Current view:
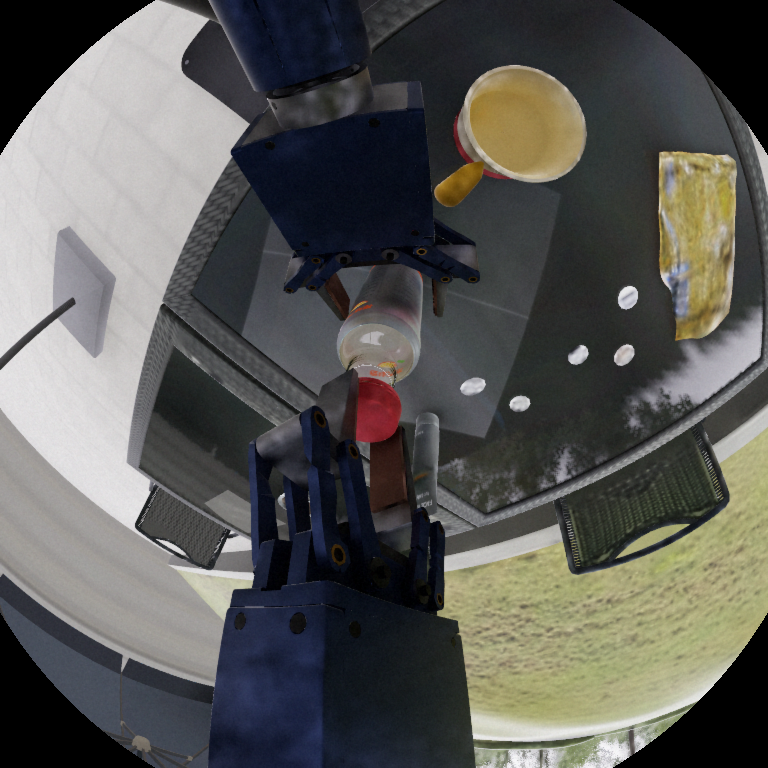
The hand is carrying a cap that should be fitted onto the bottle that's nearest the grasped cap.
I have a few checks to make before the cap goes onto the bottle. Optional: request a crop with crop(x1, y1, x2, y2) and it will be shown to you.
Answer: crop(330, 330, 440, 440)
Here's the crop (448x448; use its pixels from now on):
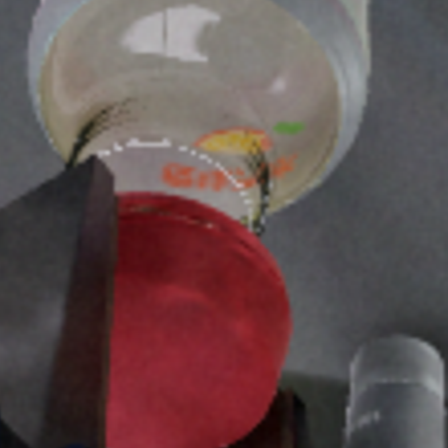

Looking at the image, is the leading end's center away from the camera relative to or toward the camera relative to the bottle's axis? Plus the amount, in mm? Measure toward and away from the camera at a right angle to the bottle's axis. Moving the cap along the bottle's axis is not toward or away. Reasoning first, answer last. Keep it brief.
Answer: Leading end at (159, 285), bottle at (159, 218)
Gap along the axis ≈ 11.5 mm
Pushed straight on, it lands at (171, 234)
Its miss has a component of 13.0 px away from the camera
Scale that way ≈ 4.98 px/mm
Offset = 13.0 / 4.98 = 2.6 mm
Answer: Away, 2.6 mm

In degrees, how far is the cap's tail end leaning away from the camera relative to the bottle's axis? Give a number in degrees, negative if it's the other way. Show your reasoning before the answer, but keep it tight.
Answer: If it were straight, the cap would be seen about 44° from end-on
It's seen about 45° from end-on
Its tail end leans 45 - 44 = 1° away from the camera, so its leading end points toward the camera
Answer: +1

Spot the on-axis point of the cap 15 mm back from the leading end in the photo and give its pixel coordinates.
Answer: (141, 361)

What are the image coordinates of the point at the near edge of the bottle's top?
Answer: (178, 140)

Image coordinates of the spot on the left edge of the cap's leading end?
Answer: (33, 255)

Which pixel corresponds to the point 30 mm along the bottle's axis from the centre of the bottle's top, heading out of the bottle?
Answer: (123, 363)

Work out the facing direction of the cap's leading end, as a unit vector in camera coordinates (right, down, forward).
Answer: [0.12, -0.65, 0.75]

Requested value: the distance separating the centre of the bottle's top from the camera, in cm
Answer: 18.8 cm

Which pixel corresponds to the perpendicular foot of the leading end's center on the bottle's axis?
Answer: (147, 269)
